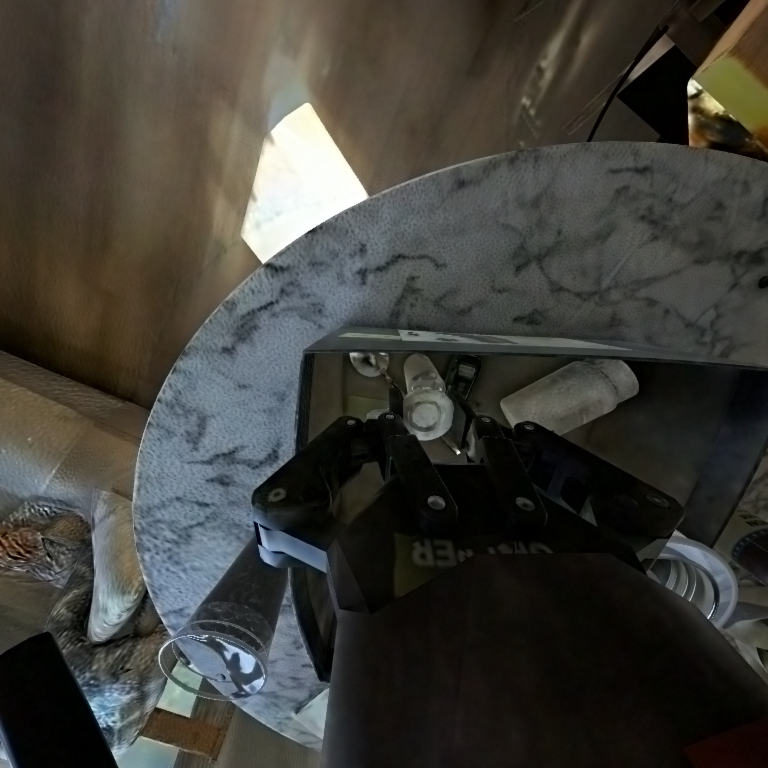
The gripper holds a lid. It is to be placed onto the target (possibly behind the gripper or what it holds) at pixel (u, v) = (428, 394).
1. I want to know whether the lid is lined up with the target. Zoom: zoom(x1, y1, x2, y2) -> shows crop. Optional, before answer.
zoom(340, 360, 440, 460)
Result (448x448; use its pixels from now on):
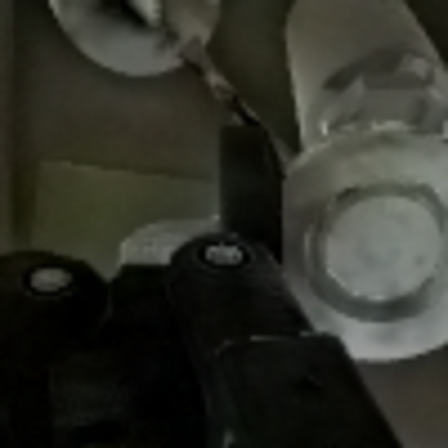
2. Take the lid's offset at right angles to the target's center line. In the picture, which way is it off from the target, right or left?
left
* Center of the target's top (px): (394,154)
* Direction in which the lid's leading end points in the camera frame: [-0.01, -0.38, 0.93]
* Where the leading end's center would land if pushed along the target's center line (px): (359,169)
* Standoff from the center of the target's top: 16.6 mm
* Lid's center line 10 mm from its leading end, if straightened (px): (379,238)
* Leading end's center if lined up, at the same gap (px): (409,194)
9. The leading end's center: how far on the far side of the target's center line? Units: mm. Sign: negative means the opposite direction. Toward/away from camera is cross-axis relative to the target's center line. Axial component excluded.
0.6
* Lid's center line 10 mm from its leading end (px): (382,243)
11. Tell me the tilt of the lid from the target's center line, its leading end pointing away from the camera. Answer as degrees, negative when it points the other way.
-5
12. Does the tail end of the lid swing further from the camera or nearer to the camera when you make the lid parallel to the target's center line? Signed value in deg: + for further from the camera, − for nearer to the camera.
-5
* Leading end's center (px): (371,210)
